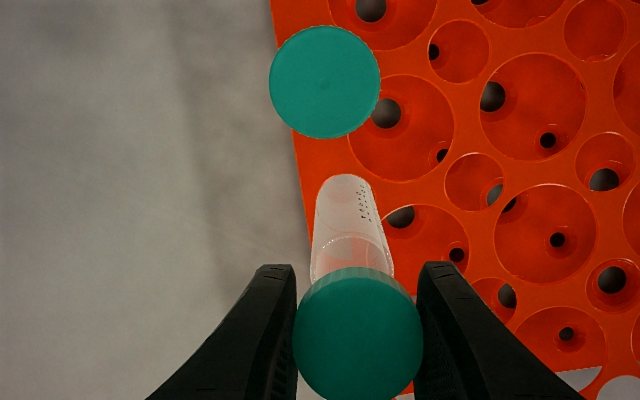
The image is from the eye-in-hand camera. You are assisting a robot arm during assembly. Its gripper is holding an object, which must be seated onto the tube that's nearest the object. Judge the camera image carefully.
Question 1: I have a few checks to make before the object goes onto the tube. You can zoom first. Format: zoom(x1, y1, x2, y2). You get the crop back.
zoom(190, 110, 480, 400)
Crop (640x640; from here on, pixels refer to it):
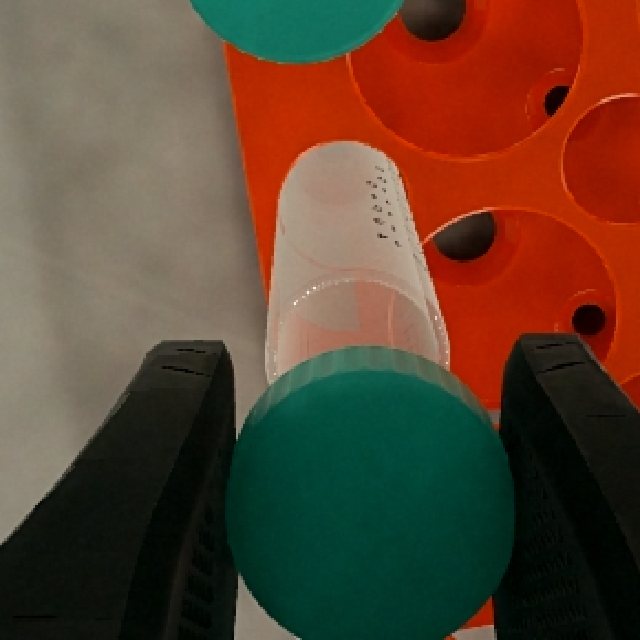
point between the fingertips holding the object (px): (365, 427)
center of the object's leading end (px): (368, 481)
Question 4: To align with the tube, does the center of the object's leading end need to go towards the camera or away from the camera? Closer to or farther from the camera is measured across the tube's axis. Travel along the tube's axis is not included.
towards
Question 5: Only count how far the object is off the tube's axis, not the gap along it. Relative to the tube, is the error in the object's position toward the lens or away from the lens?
Away from the lens
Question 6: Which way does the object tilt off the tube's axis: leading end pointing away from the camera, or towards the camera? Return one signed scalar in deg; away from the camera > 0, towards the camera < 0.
8.6
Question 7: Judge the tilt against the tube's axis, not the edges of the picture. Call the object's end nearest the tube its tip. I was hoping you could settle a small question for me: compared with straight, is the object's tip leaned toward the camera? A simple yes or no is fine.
No
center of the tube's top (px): (357, 359)
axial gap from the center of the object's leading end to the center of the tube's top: 19.4 mm
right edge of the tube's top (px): (451, 348)
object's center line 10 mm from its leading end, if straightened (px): (374, 535)
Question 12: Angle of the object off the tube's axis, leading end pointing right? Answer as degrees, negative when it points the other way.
0.3
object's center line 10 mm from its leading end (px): (371, 514)
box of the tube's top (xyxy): [264, 268, 450, 447]
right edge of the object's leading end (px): (506, 466)
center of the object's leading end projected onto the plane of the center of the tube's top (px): (359, 398)
